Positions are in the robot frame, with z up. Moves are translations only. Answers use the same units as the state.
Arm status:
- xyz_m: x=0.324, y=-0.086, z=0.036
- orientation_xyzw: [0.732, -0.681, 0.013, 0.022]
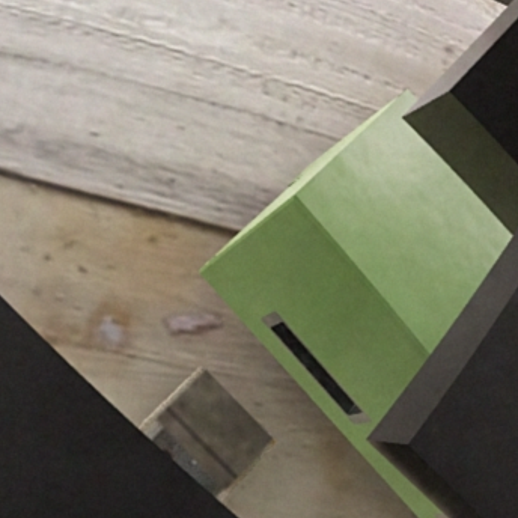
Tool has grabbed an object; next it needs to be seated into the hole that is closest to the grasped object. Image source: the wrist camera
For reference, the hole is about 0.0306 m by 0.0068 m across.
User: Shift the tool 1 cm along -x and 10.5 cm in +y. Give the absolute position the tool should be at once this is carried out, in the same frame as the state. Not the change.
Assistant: x=0.314, y=0.019, z=0.036
